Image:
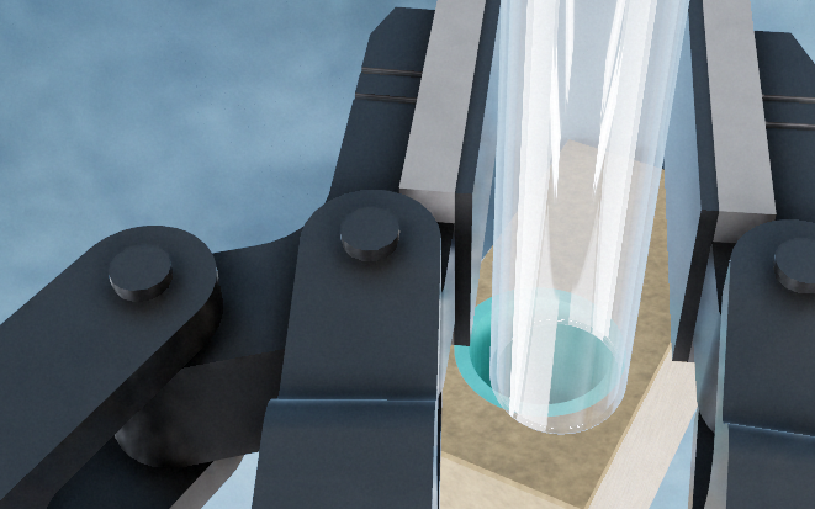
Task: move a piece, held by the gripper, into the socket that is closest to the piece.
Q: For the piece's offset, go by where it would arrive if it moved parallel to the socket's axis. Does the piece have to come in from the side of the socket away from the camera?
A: No
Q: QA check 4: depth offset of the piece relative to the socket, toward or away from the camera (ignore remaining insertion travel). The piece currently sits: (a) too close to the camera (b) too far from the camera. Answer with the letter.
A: a
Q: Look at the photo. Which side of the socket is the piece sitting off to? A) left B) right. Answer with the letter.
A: B
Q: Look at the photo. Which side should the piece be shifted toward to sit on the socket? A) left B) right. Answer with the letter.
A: A
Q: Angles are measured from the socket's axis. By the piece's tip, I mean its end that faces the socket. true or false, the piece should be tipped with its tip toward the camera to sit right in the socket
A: true
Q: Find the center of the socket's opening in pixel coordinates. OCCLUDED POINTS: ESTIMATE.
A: x=540, y=348
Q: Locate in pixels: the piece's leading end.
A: x=558, y=375
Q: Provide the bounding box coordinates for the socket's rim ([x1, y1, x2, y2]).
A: [469, 297, 611, 404]
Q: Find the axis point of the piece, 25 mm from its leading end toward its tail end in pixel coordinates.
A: x=568, y=267
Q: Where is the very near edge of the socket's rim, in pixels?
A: x=535, y=404
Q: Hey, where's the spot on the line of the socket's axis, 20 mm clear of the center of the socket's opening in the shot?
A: x=546, y=251
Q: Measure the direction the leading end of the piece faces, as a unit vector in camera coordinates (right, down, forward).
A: [-0.01, 0.69, 0.72]
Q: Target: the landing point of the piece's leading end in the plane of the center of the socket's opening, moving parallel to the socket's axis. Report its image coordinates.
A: x=557, y=383
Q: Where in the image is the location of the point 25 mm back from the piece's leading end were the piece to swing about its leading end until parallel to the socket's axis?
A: x=568, y=249
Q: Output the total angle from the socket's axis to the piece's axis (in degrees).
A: 7°
